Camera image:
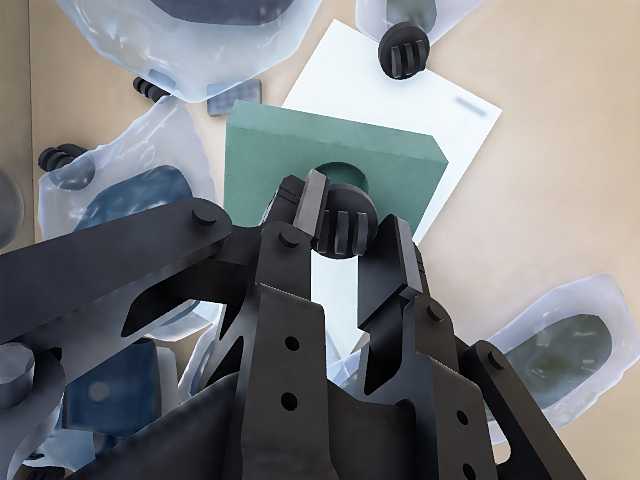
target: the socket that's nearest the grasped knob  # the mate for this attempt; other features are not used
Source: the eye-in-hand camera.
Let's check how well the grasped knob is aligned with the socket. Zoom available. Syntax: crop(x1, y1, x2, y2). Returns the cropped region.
crop(240, 110, 420, 290)
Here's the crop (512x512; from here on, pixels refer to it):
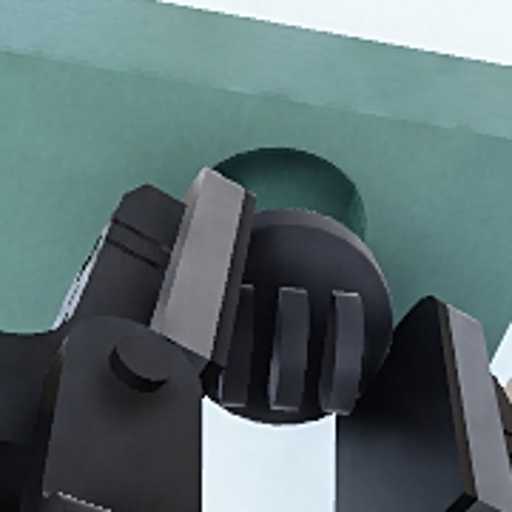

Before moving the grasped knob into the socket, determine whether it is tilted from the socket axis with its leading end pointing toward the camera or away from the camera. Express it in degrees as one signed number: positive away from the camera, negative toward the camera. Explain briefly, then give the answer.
If it were straight, the grasped knob would be seen about 38° from end-on
It's seen about 22° from end-on
Its rear end leans 38 - 22 = 16° toward the camera, so its leading end points away from the camera
Answer: 16

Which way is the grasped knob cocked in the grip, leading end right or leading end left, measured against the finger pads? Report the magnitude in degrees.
0°

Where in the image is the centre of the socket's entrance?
(271, 232)

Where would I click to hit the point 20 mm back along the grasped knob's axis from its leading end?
(291, 372)

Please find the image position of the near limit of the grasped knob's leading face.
(269, 206)

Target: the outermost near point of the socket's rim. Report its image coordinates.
(261, 148)

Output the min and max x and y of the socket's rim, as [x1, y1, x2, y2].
[176, 147, 366, 308]

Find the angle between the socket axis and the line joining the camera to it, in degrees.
33°

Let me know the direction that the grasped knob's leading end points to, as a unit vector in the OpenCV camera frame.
[-0.01, -0.43, 0.90]

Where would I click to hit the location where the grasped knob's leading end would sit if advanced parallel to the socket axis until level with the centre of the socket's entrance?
(271, 222)
